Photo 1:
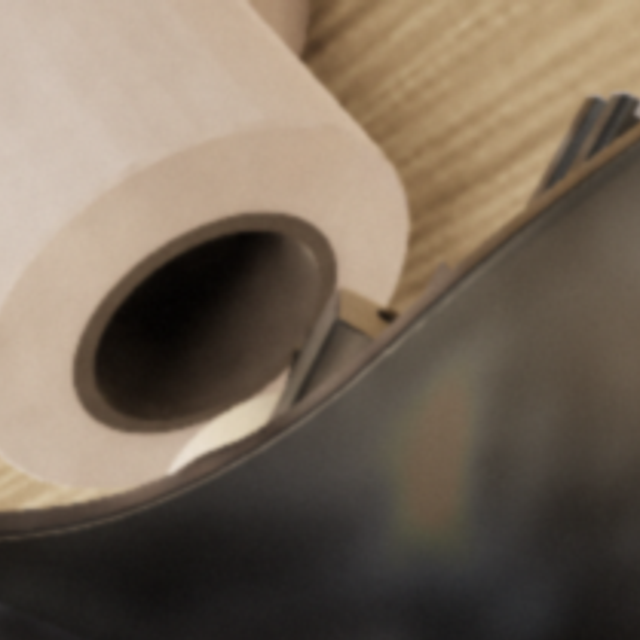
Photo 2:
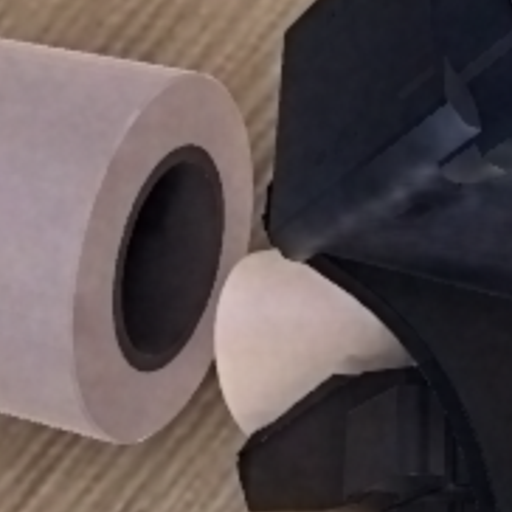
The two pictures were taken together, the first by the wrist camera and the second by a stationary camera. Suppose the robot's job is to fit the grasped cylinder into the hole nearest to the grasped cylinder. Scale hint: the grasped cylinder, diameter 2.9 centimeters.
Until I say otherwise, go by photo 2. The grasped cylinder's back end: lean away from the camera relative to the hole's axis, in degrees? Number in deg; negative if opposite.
-12
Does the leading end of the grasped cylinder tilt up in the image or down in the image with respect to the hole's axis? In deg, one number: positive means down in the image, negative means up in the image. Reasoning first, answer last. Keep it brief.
Leading end at [268, 349]
20 mm back along its center line: [386, 336]
If it were straight, that would be at [394, 379]
The difference has a component of 40.4 px up in the image
At about 7.11 px/mm, that's 40.4 / 7.11 = 5.7 mm
Its back end leans asin(5.7 / 20) = 17° that way, so its leading end points down in the image
Final answer: 17
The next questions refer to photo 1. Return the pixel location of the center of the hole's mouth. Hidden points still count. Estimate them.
[212, 332]
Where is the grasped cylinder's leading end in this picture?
[268, 495]
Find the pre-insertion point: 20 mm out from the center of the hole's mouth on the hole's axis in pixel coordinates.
[298, 455]
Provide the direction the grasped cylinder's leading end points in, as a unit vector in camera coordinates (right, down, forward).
[-0.48, -0.54, 0.69]
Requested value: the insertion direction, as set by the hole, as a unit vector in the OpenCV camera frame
[-0.53, -0.74, 0.40]
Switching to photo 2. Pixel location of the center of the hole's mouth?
[172, 258]
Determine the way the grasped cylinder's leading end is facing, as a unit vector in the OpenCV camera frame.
[-0.86, 0.17, 0.47]
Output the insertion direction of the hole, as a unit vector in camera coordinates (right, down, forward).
[-0.92, -0.16, 0.36]
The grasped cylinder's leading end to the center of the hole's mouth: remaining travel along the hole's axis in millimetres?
17.8 mm
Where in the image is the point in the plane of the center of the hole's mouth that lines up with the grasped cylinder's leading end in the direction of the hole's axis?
[162, 324]
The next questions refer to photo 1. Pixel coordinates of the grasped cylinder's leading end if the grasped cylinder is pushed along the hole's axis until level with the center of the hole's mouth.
[197, 390]
